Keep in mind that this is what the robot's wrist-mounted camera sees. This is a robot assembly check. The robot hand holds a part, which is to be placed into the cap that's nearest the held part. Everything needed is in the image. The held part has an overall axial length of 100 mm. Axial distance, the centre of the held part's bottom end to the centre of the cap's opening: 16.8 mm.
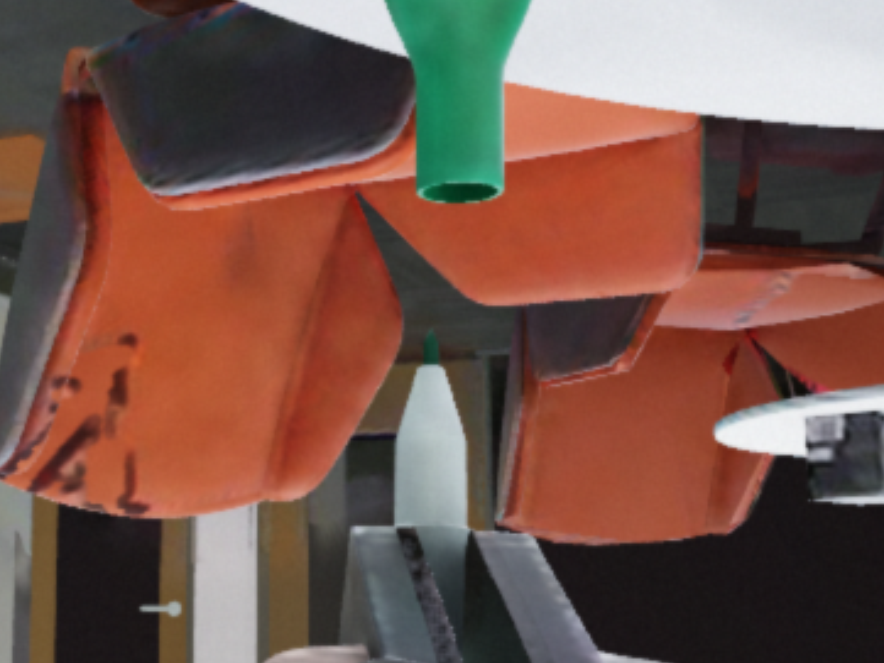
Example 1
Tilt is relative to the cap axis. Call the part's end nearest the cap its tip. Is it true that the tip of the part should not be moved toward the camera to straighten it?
No
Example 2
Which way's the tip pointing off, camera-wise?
Away from the camera.
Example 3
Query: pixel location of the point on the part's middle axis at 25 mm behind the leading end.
(430, 531)
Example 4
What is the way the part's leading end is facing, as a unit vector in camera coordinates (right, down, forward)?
[0.04, -0.98, 0.21]
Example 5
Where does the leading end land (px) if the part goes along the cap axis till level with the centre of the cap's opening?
(430, 193)
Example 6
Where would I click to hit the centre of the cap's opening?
(459, 192)
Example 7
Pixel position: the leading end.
(430, 327)
